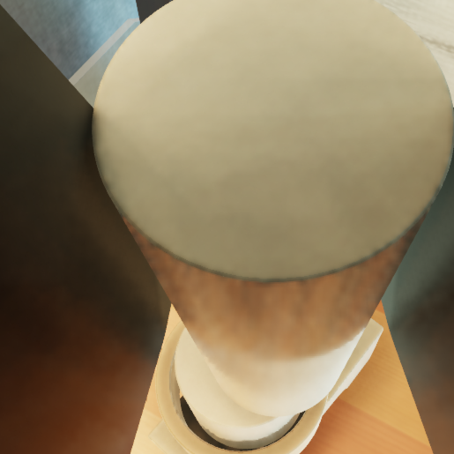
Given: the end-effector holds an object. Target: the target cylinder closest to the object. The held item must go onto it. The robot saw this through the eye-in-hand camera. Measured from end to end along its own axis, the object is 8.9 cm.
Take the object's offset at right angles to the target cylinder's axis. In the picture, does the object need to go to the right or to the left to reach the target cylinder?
It needs to go to the left.
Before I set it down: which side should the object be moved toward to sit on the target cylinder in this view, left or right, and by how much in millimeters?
Left, 7.4 millimeters
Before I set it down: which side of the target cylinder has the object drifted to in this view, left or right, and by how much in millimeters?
Right, 7.4 millimeters
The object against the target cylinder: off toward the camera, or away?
away
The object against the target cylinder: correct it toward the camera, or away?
toward the camera
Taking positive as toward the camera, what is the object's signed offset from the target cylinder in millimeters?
-1.2 mm
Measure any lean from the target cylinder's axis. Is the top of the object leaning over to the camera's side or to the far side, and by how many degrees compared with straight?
To the camera's side, 5 degrees.
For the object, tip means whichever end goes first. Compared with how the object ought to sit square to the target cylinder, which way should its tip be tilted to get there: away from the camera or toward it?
Toward it
